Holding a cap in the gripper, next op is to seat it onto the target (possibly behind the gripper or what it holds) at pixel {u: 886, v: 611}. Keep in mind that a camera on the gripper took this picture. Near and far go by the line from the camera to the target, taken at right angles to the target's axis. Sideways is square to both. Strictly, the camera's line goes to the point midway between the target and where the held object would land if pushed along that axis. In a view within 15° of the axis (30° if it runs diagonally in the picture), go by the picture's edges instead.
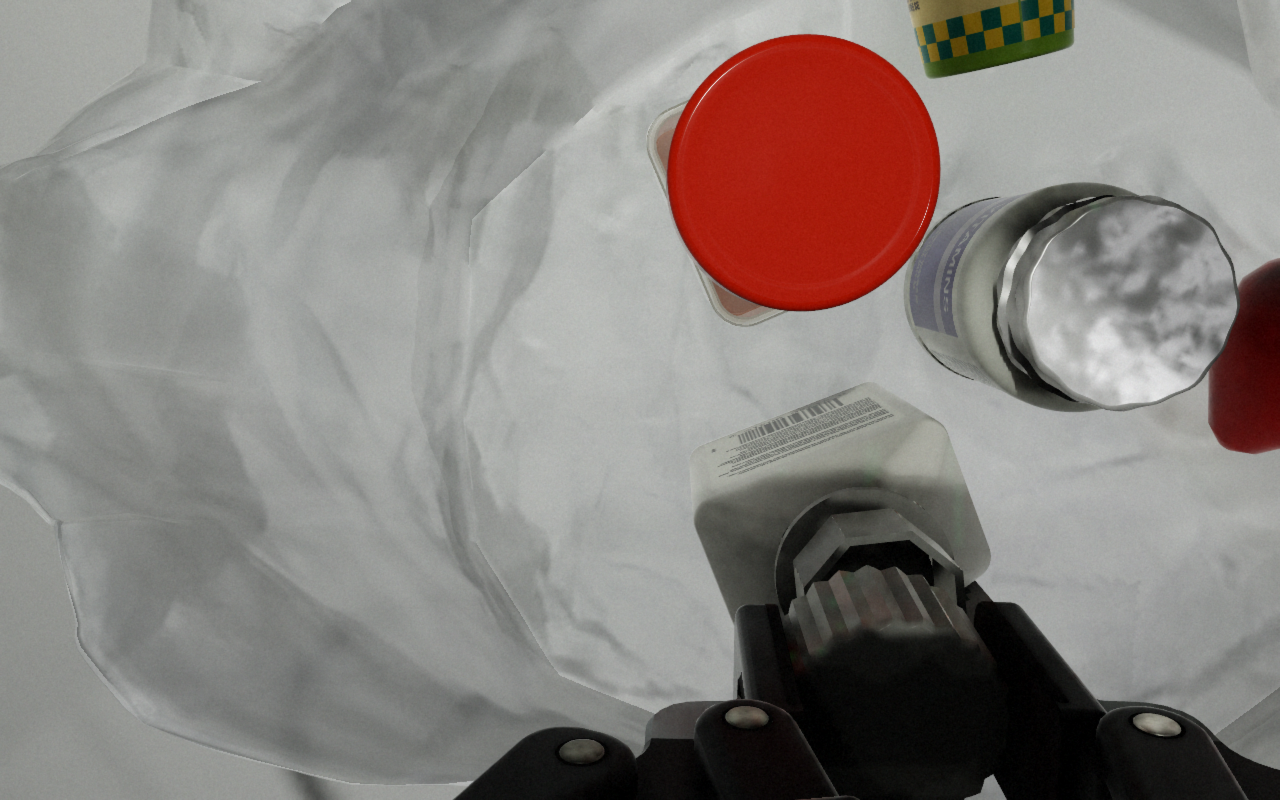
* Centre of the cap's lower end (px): [871, 664]
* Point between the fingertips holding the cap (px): [871, 658]
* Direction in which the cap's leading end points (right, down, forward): [0.02, -0.21, 0.98]
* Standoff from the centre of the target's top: 7.2 mm
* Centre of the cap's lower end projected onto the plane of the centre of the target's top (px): [862, 647]
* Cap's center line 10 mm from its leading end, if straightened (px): [883, 690]

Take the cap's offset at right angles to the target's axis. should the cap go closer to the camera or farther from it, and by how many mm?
closer to the camera, 3.6 mm

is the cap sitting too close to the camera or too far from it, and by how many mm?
too far from the camera, 3.6 mm

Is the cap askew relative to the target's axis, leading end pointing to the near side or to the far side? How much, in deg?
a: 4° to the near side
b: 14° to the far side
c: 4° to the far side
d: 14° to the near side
a

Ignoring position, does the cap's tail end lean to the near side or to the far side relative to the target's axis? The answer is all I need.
Far side
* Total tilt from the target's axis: 5°
